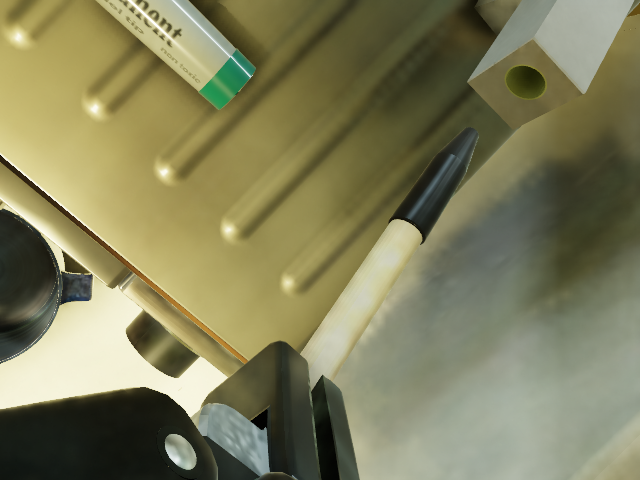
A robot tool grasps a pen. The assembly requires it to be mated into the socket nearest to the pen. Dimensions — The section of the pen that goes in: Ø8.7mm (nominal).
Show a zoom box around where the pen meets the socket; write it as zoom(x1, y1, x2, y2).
zoom(360, 30, 570, 240)
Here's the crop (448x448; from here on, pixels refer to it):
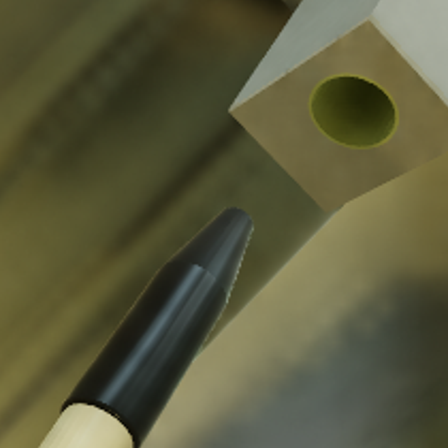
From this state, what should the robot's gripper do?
Move the pen 4.7 mm to the right and 6.9 mm nearer to the camera. Then guide it straight in.
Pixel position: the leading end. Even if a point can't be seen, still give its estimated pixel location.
(237, 219)
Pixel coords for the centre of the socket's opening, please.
(352, 112)
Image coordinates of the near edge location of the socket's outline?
(371, 82)
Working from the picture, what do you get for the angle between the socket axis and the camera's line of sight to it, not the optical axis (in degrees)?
42
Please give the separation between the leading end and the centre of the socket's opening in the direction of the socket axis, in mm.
15.9
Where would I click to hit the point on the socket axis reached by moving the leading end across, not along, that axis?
(297, 203)
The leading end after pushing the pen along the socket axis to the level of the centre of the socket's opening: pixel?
(292, 132)
